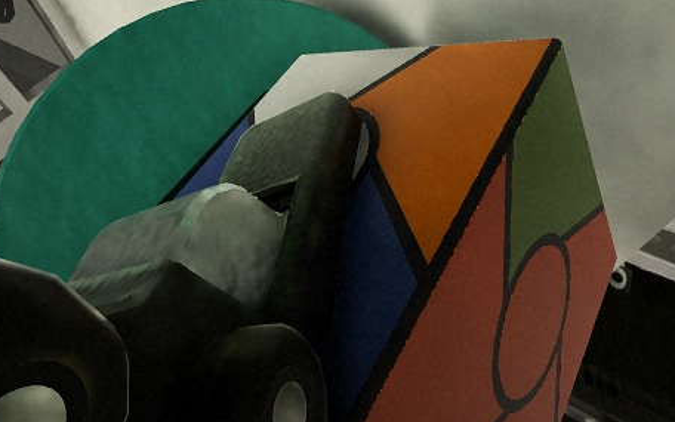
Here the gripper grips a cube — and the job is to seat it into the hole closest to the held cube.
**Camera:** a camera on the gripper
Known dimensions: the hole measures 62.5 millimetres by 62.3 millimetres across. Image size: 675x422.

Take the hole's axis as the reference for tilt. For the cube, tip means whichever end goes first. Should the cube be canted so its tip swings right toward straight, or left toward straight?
Right
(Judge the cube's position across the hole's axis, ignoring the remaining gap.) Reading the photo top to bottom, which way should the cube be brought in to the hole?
Toward the bottom
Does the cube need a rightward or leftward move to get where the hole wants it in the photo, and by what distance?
Rightward, 1 mm
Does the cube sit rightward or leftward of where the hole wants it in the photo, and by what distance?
Leftward, 1 mm
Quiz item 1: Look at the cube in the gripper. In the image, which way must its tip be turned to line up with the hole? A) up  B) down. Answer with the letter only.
B
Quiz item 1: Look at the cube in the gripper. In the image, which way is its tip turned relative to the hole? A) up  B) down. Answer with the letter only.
A
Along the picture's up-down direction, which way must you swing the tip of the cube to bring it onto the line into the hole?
Downward
